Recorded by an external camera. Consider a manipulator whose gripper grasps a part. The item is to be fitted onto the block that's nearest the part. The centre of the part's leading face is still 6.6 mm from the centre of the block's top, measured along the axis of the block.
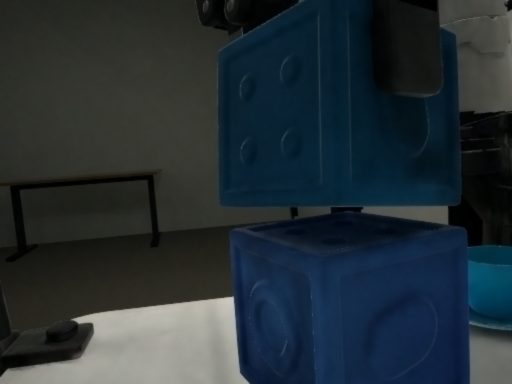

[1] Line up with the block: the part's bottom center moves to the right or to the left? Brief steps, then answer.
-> Bottom at (334,207), block at (338,227)
Gap along the axis ≈ 6.6 mm
Pushed straight on, it lands at (335,227)
Its miss has a component of 2.8 px to the left
Scale that way ≈ 3.18 px/mm
Offset = 2.8 / 3.18 = 0.9 mm
Answer: right
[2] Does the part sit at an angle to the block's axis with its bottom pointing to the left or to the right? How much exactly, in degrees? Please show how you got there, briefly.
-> Bottom at (334,207)
50 mm back along its center line: (332,52)
If it were straight, that would be at (325,46)
The difference has a component of 6.1 px to the right
At about 3.23 px/mm, that's 6.1 / 3.23 = 1.9 mm
Its back end leans asin(1.9 / 50) = 2° that way, so its bottom points to the left
Answer: 2° left
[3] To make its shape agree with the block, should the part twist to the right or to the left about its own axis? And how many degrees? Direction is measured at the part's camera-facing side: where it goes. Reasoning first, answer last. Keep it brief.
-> Across its bottom, its midline runs from (280,207) to (409,206)
Matched to the block, that would run from (288,207) to (399,206)
So it's rolled about 8° to the right
Answer: 8° left
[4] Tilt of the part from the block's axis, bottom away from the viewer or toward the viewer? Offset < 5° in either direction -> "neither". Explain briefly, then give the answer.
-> If it were straight, the part would be seen about 82° from end-on
It's seen about 90° from end-on
Its back end leans 90 - 82 = 8° away from the viewer, so its bottom points toward the viewer
Answer: toward
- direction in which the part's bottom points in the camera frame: [0.01, 1.00, -0.03]
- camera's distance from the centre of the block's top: 14.1 cm
